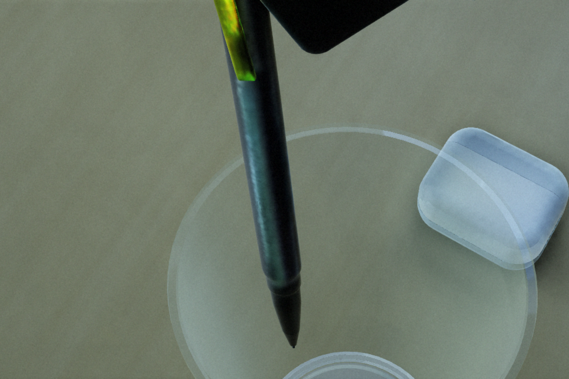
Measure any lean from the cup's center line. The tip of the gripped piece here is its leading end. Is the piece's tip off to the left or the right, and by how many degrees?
The right, 4.0°

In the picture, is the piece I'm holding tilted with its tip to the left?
No

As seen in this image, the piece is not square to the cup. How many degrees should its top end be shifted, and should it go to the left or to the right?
4.0 degrees, to the right

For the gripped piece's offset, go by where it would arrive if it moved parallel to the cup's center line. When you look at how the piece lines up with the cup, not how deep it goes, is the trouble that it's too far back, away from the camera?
No

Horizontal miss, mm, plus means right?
-14.0 mm

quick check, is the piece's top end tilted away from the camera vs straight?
yes
